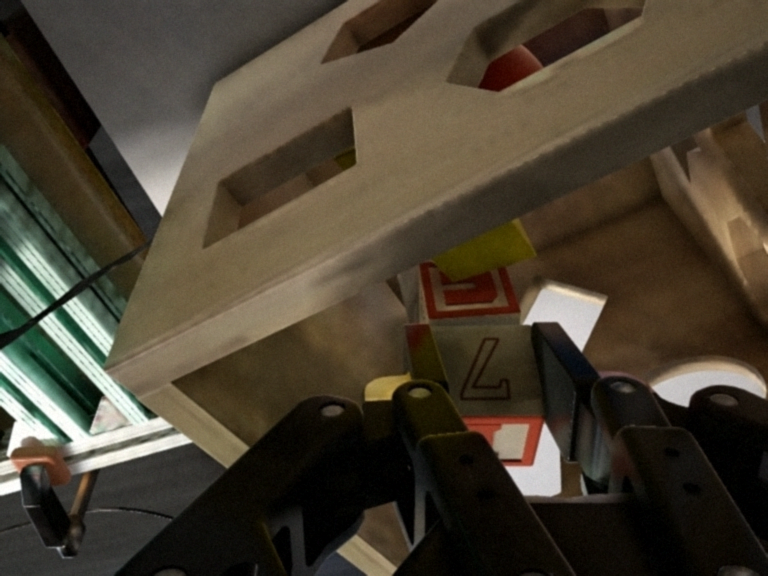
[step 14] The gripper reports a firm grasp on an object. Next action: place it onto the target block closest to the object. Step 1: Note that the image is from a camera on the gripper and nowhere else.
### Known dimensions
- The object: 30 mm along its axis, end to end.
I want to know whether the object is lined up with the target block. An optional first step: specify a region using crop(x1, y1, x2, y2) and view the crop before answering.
crop(340, 240, 580, 480)
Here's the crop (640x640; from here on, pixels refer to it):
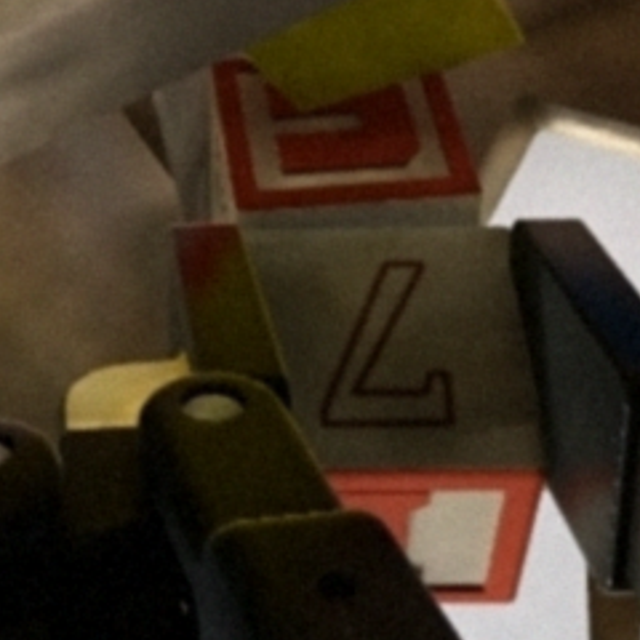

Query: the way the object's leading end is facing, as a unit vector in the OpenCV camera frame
[0.04, -0.76, 0.65]

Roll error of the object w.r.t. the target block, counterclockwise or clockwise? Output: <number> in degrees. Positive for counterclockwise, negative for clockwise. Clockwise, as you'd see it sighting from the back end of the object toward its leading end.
1.6

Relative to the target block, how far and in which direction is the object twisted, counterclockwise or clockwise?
It's twisted 1.6° counterclockwise.

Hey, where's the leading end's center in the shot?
[367, 301]

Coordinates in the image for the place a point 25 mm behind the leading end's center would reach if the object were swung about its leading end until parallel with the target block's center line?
[409, 475]

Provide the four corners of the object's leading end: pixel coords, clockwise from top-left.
[233, 224], [514, 220], [487, 370], [238, 372]

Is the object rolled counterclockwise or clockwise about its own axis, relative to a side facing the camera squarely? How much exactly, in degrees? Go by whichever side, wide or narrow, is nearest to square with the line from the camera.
Clockwise, 4.6 deg

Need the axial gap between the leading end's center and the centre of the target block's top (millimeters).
11.4 mm

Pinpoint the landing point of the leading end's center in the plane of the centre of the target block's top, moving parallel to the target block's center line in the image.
[350, 233]

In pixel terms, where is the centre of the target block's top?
[354, 291]

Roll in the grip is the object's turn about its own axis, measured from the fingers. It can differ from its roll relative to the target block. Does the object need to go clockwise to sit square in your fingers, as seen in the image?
Yes

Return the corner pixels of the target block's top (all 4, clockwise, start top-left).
[233, 209], [487, 190], [465, 365], [234, 382]

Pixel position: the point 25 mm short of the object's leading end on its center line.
[381, 499]

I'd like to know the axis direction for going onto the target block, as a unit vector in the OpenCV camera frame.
[-0.06, -0.63, 0.77]

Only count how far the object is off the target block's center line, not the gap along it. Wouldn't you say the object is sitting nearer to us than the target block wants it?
Yes

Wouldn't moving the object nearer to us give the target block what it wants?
No

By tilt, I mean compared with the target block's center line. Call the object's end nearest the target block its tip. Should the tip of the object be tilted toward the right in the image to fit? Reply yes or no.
no

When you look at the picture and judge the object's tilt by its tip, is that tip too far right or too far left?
The tip is too far right.

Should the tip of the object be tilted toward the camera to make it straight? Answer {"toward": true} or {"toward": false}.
{"toward": false}

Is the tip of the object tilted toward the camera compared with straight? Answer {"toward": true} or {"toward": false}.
{"toward": true}

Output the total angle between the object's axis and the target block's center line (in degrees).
11.6 deg
